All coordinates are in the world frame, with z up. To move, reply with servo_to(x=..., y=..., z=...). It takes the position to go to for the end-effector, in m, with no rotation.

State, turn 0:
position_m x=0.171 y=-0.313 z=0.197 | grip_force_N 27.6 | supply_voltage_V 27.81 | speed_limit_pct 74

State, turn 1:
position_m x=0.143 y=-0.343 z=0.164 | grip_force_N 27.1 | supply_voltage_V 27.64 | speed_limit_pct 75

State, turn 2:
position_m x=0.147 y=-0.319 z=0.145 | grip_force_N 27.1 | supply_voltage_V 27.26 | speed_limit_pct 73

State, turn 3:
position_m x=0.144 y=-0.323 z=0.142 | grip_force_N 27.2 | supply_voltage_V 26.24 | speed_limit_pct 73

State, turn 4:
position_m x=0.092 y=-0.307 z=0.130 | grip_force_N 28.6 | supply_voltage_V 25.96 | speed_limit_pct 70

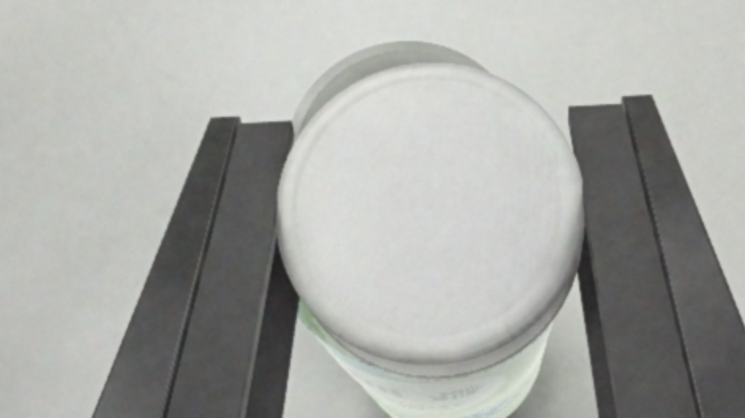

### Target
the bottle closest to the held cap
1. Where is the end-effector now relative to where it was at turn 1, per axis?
x=-0.051 y=0.036 z=-0.034

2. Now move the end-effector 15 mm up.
servo_to(x=0.092, y=-0.307, z=0.145)

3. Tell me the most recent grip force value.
28.6 N
